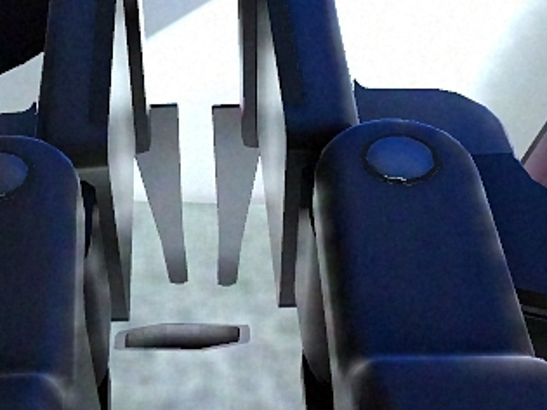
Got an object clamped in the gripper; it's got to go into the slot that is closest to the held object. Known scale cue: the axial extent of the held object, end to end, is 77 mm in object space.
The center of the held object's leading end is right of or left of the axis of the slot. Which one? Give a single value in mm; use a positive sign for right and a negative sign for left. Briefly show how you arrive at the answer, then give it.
Leading end at [203, 283], slot at [182, 337]
Gap along the axis ≈ 13.8 mm
Pushed straight in, it lands at [205, 354]
Its miss has a component of 22.4 px right
Scale that way ≈ 6.74 px/mm
Offset = 22.4 / 6.74 = 3.3 mm
So: 3.3

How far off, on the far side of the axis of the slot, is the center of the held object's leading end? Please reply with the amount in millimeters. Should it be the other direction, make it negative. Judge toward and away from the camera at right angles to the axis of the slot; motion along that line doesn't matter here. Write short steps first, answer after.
Leading end at [203, 283], slot at [182, 337]
Gap along the axis ≈ 13.8 mm
Pushed straight in, it lands at [205, 354]
Its miss has a component of 18.5 px closer to the camera
Scale that way ≈ 4.76 px/mm
Offset = 18.5 / 4.76 = 3.9 mm
So: -3.9

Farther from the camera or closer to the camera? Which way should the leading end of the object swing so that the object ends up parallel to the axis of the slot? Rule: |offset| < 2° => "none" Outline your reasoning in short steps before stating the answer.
If it were straight, the object would be seen about 49° from end-on
It's seen about 50° from end-on
Its rear end leans 50 - 49 = 1° farther from the camera, so its leading end points closer to the camera
So: none

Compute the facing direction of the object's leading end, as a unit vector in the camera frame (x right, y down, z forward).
[0.04, 0.78, 0.62]

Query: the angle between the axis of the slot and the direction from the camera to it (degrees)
46

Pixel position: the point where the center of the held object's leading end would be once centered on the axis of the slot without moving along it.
[178, 266]

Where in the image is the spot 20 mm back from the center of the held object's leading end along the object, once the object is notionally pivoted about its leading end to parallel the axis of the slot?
[198, 162]
